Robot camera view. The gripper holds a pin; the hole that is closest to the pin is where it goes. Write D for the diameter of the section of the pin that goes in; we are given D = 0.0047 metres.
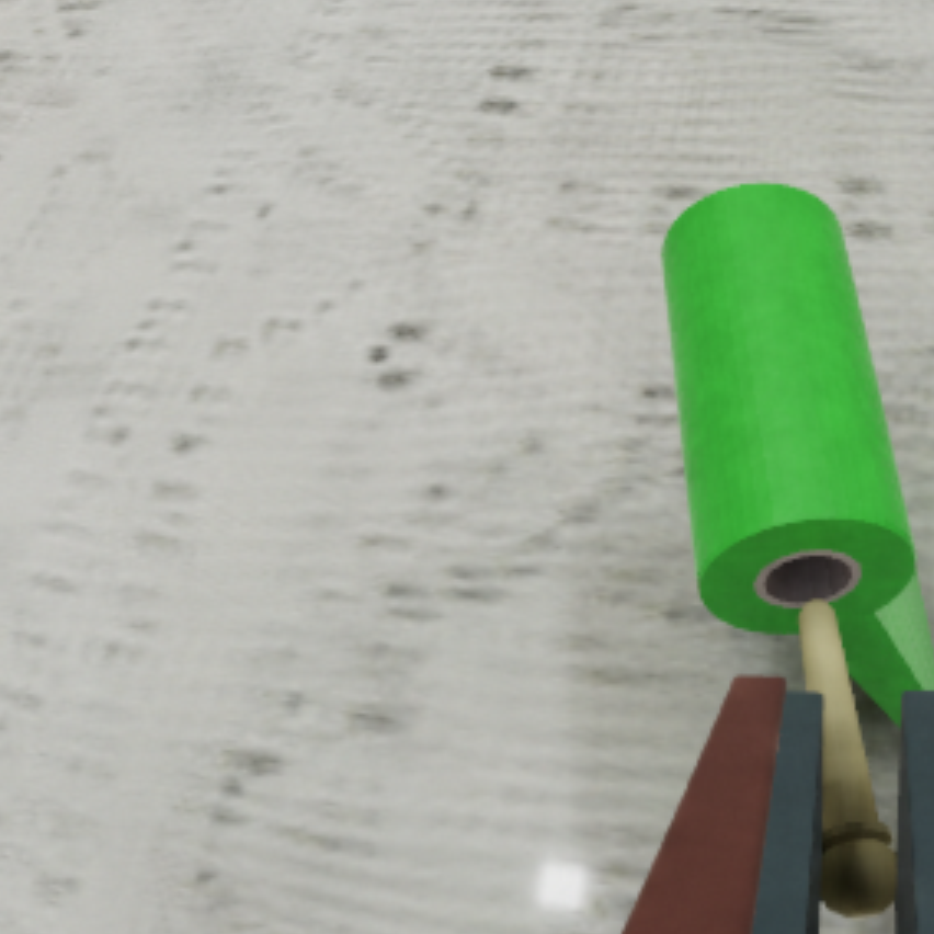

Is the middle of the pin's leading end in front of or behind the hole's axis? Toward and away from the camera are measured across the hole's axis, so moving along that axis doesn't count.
Behind
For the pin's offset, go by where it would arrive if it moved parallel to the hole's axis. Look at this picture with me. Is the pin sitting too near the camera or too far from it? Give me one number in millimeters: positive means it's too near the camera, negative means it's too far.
-2.1 mm
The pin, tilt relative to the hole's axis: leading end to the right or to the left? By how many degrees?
0 degrees
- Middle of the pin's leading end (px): (815, 606)
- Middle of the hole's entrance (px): (808, 580)
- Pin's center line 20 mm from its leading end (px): (847, 804)
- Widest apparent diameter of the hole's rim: 88 px
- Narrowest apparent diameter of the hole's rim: 46 px
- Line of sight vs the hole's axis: 59 degrees
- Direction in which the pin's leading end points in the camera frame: [-0.10, -0.74, 0.67]
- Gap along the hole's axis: 1.7 mm
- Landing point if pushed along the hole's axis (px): (812, 591)
